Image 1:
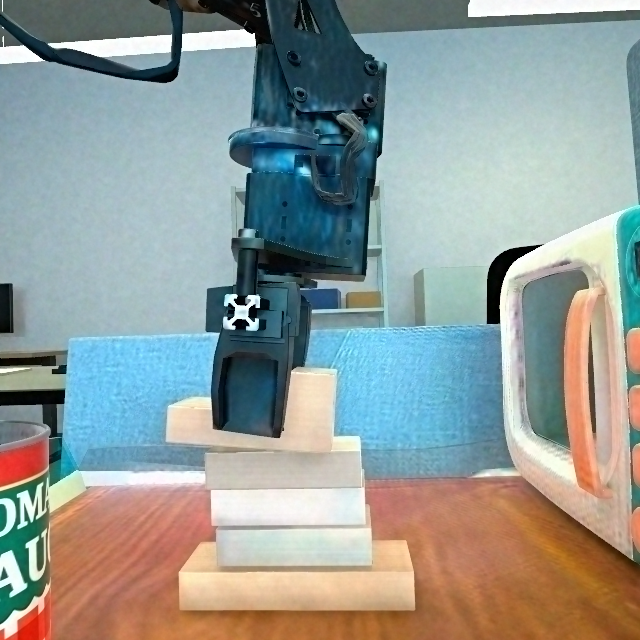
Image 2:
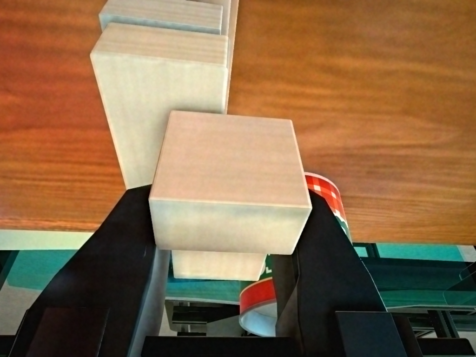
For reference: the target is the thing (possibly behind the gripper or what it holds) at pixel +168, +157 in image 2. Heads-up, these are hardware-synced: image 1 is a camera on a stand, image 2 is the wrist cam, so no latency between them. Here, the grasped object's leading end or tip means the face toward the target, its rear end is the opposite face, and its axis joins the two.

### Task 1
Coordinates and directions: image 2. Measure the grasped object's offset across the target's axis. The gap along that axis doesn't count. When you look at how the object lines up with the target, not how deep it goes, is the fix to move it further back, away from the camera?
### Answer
No

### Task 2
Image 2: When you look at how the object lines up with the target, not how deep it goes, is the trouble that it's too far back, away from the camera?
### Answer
Yes

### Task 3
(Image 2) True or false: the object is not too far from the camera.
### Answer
False

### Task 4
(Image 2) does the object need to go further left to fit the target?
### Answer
yes

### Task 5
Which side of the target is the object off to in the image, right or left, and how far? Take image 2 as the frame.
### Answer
Right, 17 mm

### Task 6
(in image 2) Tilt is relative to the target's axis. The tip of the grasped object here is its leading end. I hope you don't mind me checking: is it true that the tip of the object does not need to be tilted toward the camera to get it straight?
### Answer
No

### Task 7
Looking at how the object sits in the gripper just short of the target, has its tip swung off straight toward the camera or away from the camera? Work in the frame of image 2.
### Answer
Its tip has swung 5° away from the camera.

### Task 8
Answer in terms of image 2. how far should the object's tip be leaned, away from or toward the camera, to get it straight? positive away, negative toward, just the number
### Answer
-5°
